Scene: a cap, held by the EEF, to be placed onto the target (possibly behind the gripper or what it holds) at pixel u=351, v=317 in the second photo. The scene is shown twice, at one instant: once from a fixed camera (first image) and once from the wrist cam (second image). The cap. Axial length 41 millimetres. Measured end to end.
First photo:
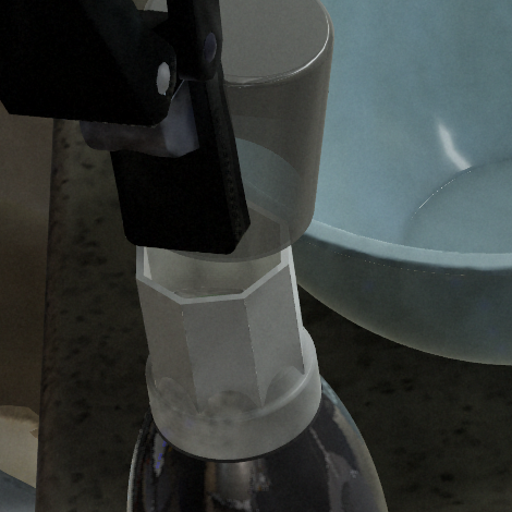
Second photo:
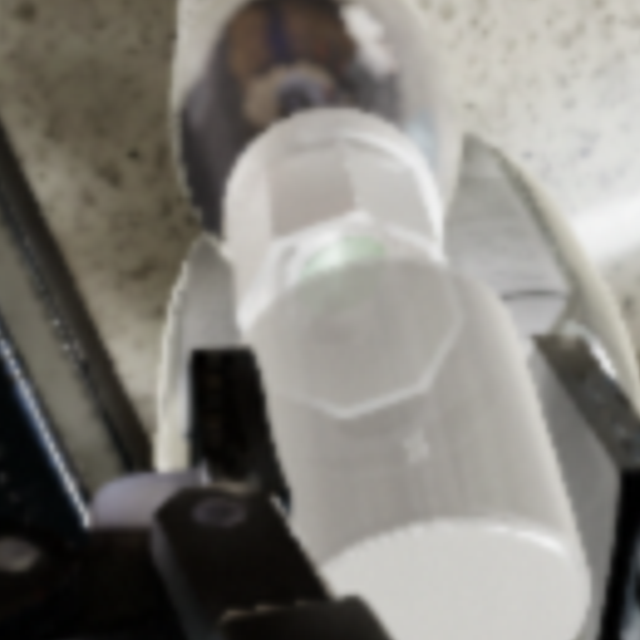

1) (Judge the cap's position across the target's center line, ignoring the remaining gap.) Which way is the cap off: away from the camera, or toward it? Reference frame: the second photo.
away
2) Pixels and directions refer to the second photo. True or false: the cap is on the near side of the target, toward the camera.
False
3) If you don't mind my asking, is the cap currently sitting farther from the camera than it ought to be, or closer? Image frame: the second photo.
farther
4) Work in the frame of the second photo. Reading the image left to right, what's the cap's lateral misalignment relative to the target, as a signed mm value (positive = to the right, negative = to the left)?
+1.6 mm
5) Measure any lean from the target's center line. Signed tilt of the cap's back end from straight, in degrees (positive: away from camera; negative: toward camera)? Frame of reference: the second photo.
+13°
